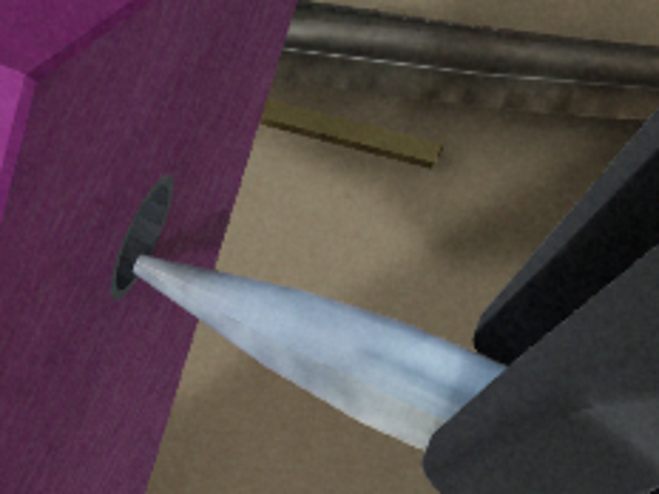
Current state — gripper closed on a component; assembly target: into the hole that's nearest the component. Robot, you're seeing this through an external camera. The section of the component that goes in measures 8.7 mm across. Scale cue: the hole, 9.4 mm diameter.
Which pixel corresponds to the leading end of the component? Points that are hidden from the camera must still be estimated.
[136, 263]
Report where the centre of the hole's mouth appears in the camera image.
[142, 237]
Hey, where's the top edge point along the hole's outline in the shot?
[165, 184]
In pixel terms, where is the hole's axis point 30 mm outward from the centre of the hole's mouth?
[480, 388]
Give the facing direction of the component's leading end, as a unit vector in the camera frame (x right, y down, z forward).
[-0.91, -0.38, 0.18]
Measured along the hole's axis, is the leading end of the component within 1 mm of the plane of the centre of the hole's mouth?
yes
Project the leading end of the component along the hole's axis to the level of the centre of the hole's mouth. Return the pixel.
[132, 261]
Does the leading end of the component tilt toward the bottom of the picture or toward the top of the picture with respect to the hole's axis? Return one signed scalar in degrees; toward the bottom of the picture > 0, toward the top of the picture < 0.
1
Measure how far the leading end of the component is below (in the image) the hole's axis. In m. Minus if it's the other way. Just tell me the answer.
0.0021
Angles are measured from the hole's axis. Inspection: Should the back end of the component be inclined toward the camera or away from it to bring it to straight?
The back end should be inclined 5° toward the camera.
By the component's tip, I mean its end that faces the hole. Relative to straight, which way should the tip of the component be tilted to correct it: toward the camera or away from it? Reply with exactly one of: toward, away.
away
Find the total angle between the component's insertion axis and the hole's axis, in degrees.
5°
